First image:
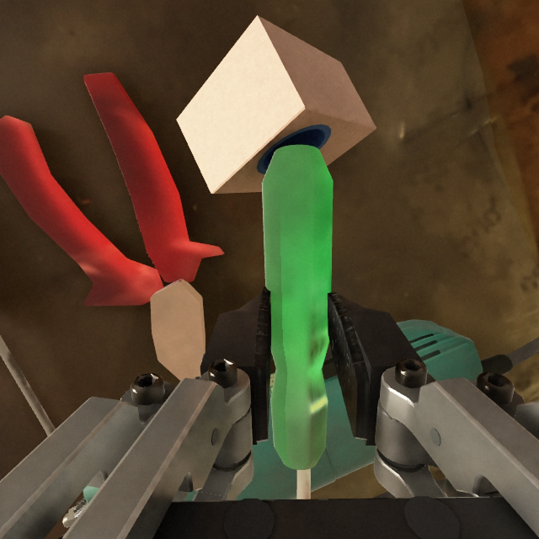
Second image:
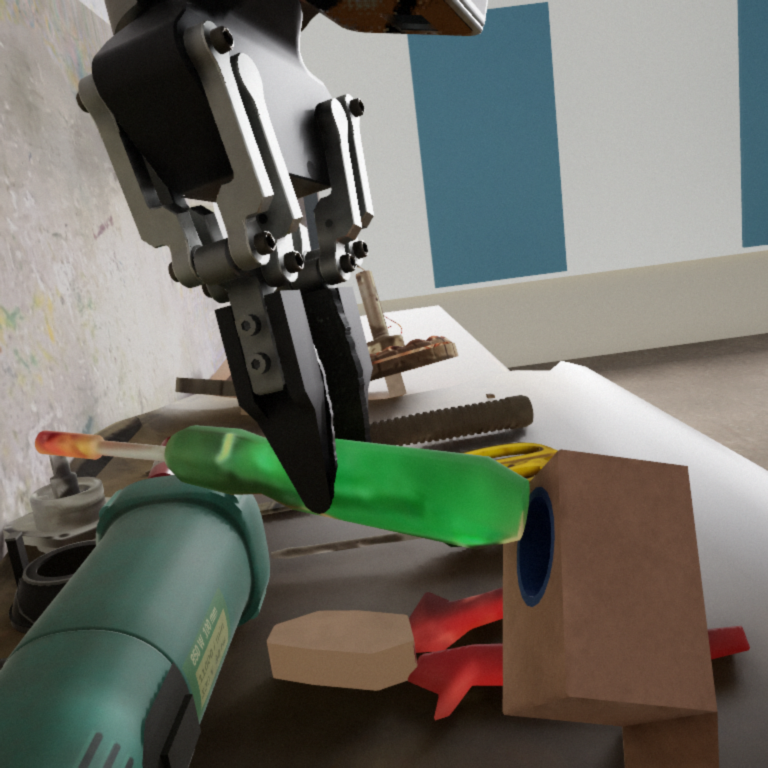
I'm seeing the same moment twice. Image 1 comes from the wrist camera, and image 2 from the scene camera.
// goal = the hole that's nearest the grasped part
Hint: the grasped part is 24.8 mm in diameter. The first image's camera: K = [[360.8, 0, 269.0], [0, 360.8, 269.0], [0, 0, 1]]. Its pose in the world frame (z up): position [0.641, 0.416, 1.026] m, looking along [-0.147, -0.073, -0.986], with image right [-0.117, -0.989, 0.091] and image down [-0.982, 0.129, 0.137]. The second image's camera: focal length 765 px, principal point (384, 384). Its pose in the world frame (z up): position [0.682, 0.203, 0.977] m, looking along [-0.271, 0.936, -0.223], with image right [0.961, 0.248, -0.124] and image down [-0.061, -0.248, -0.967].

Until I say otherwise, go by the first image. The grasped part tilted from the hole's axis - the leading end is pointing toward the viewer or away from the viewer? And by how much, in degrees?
1° toward
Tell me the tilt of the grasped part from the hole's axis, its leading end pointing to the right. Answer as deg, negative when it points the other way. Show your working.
Leading end at (296, 152)
50 mm back along its center line: (297, 293)
If it were straight, that would be at (361, 279)
The difference has a component of 63.5 px to the left
At about 2.9 px/mm, that's 63.5 / 2.9 = 21.9 mm
Its back end leans asin(21.9 / 50) = 26° that way, so its leading end points to the right
Answer: 26
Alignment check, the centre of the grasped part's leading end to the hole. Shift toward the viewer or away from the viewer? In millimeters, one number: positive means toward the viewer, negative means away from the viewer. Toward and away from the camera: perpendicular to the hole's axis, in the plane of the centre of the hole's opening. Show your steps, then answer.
The first image: leading end at (296, 152), hole at (293, 151)
The second image: leading end at (523, 509), hole at (534, 545)
Let g be the gap along the axis, d the offset away from the first image's camera, and s the offset to the right in the first image
s ≈ 0.9 mm
In the first image it looks 0.8 mm out along the axis: 0.93 g + 0.36 d = 0.8
In the second image it looks -8.9 mm across the axis (down is positive): 0.99 d + 0.16 s = -8.9
Solving: g = 4.4 mm, d = -9.1 mm
Answer: -9.1
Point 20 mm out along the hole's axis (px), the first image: (317, 197)
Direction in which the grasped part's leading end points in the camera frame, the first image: [-0.01, -1.00, 0.00]
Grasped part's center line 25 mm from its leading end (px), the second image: (432, 495)
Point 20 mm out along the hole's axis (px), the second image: (460, 536)
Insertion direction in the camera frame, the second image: [0.99, 0.14, 0.09]
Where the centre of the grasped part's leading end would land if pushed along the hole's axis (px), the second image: (539, 511)
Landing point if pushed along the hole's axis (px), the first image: (291, 141)
